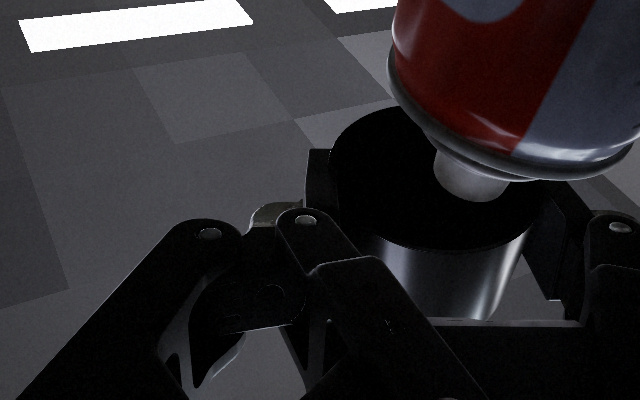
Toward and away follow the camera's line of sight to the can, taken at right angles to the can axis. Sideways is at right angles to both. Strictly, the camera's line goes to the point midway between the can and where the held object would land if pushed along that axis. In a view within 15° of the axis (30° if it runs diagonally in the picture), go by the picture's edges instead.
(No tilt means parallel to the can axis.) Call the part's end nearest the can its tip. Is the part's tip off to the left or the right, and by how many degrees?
The left, 7°
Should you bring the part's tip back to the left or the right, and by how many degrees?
The right, 7°
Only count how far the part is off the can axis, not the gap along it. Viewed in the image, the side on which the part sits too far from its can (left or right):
Left
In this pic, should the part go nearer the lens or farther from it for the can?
Nearer
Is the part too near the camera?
No
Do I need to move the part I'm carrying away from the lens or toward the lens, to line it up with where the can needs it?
I need to move it toward the lens.
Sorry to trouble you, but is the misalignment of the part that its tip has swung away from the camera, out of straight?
No
